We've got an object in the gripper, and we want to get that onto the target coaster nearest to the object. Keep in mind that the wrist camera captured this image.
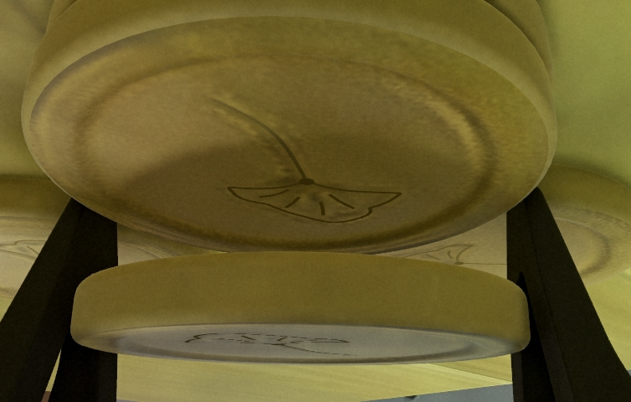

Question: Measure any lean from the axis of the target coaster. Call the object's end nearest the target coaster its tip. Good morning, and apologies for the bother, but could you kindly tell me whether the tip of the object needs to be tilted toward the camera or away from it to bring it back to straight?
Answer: Away

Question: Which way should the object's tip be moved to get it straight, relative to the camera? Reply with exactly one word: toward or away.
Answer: away

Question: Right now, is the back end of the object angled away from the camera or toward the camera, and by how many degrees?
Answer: Away from the camera, 6 degrees

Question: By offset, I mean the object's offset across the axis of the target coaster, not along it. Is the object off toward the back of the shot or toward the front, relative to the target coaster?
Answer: Toward the back

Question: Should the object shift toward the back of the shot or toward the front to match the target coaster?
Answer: Toward the front

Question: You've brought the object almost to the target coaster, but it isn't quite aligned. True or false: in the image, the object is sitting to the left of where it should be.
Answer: False
